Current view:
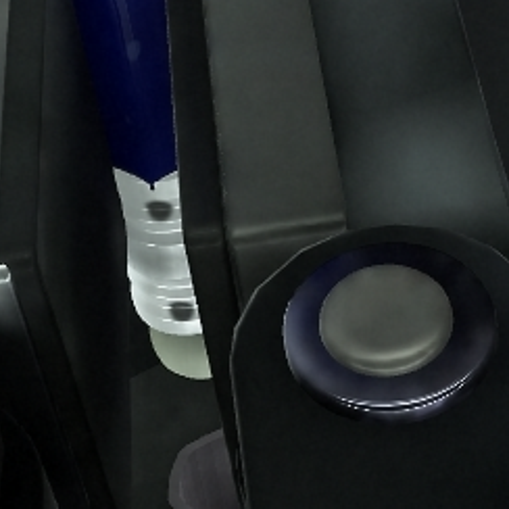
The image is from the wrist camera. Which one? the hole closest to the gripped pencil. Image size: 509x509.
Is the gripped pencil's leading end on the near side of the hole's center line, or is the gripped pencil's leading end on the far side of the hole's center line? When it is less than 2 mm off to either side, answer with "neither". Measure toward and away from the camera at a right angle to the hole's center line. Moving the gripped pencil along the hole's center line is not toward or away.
near side
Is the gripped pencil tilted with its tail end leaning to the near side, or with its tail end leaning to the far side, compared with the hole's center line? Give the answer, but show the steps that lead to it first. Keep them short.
If it were straight, the gripped pencil would be seen about 50° from end-on
It's seen about 45° from end-on
Its tail end leans 50 - 45 = 5° to the near side, so its leading end points to the far side
Answer: near side
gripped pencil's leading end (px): [208, 360]
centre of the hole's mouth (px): [240, 474]
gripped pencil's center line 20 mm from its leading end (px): [152, 99]
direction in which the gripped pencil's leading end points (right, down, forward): [0.12, 0.80, 0.59]
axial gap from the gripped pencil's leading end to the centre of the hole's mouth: 12.6 mm
